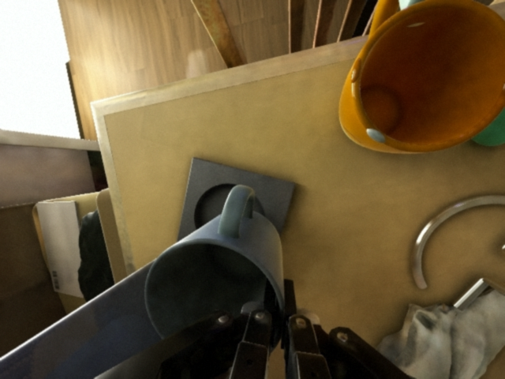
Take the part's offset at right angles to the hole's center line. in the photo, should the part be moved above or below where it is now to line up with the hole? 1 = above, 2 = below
1
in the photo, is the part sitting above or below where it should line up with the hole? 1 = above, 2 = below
2
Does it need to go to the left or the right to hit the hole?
left
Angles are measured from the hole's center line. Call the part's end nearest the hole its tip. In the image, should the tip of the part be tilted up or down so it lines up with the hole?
down
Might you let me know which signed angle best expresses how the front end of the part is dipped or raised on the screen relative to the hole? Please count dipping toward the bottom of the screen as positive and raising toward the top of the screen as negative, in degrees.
-3°
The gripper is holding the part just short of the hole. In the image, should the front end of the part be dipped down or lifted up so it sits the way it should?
down
